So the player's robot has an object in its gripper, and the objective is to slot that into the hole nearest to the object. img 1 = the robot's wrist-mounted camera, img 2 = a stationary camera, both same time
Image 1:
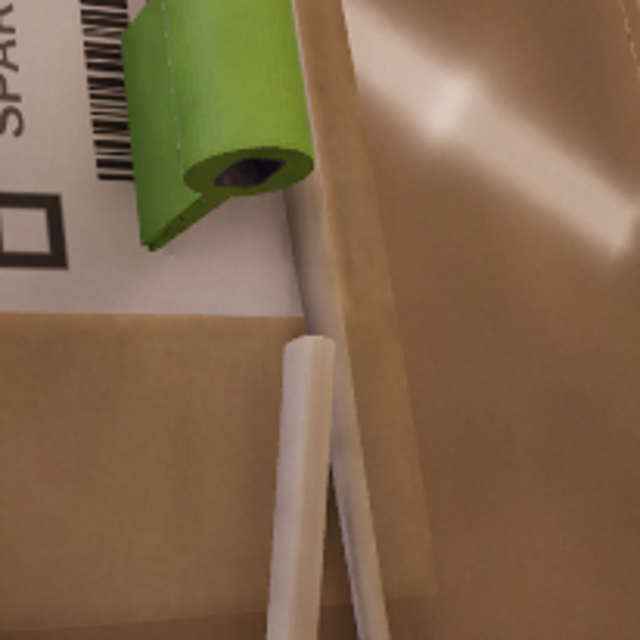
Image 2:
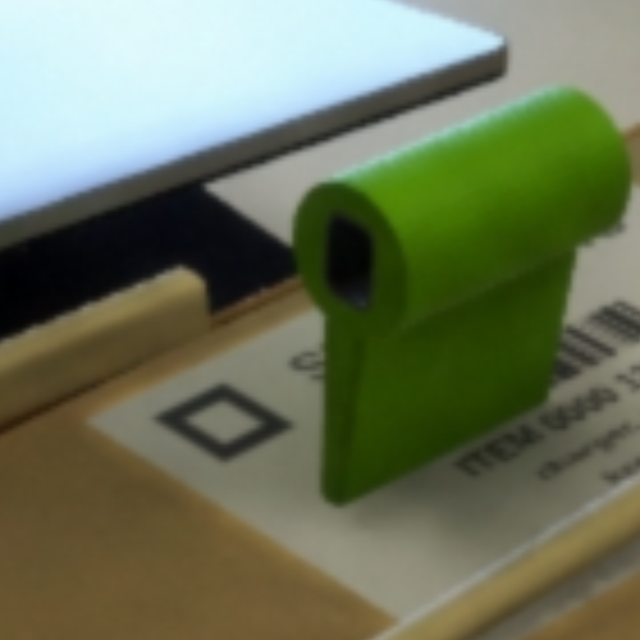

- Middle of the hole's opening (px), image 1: [249, 172]
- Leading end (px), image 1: [310, 341]
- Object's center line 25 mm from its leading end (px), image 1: [295, 600]
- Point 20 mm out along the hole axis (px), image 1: [272, 361]
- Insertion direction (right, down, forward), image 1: [-0.10, -0.95, 0.28]
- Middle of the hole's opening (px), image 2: [349, 261]
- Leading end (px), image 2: [196, 300]
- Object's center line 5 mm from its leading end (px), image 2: [142, 322]
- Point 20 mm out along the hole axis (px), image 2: [169, 340]
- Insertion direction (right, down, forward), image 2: [0.72, -0.40, 0.56]
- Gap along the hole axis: 19.1 mm
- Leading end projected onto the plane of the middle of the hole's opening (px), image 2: [370, 225]
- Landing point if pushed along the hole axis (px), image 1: [285, 158]

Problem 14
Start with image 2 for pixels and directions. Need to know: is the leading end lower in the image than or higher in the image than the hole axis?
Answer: Higher

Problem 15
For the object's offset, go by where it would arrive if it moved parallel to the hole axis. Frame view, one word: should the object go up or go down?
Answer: down

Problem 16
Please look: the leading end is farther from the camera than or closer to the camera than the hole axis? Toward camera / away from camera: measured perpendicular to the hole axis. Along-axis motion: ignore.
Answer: Closer

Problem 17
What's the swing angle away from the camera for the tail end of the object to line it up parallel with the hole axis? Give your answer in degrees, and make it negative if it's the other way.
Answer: -10

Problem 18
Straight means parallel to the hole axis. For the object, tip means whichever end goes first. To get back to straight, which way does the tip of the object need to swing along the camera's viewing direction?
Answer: Away from the camera
